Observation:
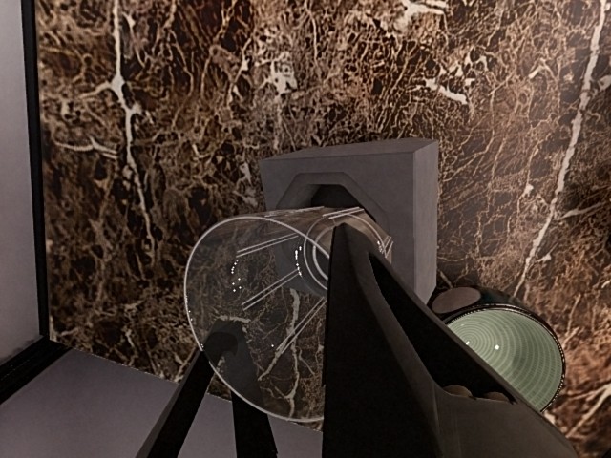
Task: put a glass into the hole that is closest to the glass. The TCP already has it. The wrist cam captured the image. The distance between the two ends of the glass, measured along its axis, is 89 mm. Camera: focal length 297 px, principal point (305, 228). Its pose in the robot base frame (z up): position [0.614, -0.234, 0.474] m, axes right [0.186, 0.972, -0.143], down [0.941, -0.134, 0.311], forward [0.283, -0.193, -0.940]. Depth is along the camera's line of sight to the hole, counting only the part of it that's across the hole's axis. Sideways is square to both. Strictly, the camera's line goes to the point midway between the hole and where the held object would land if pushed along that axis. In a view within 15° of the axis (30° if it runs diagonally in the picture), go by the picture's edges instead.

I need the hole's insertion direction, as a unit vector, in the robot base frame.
[0.00, 0.46, -0.89]

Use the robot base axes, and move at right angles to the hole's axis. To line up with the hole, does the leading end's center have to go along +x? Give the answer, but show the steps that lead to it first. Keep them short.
Move down in the image ≈ -16.1 mm, along [0.83, 0.50, 0.26]
Move farther from the camera ≈ 7.4 mm, along [0.56, -0.74, -0.38]
x: -16.1 × 0.83 + 7.4 × 0.56 = -9.2 mm
Answer: No

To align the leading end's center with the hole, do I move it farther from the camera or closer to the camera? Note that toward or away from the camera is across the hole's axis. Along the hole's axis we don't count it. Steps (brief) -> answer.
Leading end at (342, 255), hole at (327, 236)
Gap along the axis ≈ 8.4 mm
Pushed straight in, it lands at (348, 250)
Its miss has a component of 8.6 px closer to the camera
Scale that way ≈ 1.17 px/mm
Offset = 8.6 / 1.17 = 7.4 mm
Answer: Farther

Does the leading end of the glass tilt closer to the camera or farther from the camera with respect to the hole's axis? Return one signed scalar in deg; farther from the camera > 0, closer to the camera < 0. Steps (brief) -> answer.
If it were straight, the glass would be seen about 39° from end-on
It's seen about 27° from end-on
Its rear end leans 39 - 27 = 12° closer to the camera, so its leading end points farther from the camera
Answer: 12
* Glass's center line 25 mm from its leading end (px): (327, 268)
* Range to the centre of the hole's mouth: 20.3 cm
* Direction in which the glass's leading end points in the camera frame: [0.45, -0.21, 0.87]
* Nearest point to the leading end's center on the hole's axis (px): (320, 241)
